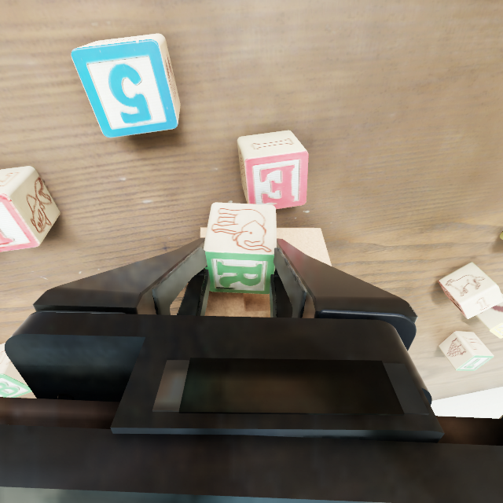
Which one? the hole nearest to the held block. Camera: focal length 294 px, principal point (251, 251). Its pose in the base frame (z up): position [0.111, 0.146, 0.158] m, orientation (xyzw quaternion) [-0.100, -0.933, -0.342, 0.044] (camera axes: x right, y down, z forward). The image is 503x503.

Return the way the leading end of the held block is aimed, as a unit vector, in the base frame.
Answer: [0.15, 0.97, -0.18]
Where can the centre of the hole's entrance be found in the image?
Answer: (270, 282)
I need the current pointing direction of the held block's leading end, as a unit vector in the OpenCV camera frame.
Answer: [-0.03, 0.64, 0.77]
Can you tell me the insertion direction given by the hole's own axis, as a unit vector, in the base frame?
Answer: [0.25, 0.91, -0.32]
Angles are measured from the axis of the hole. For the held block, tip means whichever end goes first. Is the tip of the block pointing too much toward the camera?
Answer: Yes
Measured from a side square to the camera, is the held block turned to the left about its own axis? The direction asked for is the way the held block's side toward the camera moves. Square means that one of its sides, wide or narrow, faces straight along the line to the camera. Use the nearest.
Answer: Yes
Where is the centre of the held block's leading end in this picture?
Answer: (241, 268)
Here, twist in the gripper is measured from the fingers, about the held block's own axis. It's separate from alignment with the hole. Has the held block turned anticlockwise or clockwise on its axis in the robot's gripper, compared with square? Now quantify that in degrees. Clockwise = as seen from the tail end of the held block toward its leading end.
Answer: 0°
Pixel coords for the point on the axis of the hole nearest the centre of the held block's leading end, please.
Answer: (274, 274)
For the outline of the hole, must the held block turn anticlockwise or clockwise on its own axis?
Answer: Anticlockwise
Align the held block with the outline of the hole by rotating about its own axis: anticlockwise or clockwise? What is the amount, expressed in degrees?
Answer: Anticlockwise, 9°
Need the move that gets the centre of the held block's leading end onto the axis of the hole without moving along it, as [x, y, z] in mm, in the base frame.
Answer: [-15.7, 5.7, 3.7]
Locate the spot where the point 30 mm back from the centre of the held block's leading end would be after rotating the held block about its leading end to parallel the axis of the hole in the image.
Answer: (250, 233)
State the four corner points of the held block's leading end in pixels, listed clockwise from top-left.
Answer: (215, 244), (270, 247), (271, 295), (208, 292)
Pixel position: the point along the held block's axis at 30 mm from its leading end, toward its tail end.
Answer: (241, 226)
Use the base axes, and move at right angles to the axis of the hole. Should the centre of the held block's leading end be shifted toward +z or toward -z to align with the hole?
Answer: +z
